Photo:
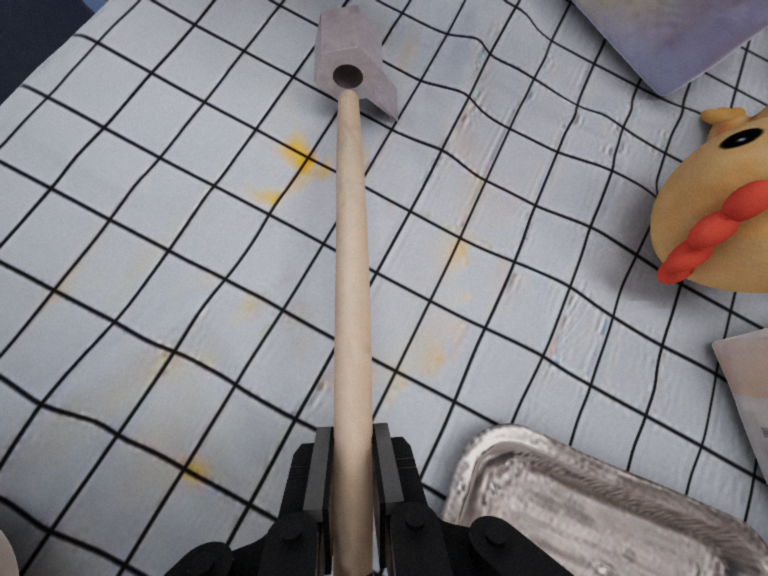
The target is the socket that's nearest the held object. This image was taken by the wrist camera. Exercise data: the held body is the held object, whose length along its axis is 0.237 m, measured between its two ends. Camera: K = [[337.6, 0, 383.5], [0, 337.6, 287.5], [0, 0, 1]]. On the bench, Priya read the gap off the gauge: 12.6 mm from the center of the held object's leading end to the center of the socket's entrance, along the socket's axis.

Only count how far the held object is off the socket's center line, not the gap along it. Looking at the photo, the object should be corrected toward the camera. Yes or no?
Yes
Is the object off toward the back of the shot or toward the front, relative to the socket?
Toward the back
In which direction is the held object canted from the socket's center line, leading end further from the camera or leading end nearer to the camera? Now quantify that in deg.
14° further
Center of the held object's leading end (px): [348, 98]
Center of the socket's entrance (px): [348, 77]
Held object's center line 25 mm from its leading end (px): [348, 127]
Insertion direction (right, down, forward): [-0.03, -0.98, 0.22]
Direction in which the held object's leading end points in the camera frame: [-0.05, -0.90, 0.44]
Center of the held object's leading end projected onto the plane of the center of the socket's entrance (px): [348, 79]
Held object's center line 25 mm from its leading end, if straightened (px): [348, 136]
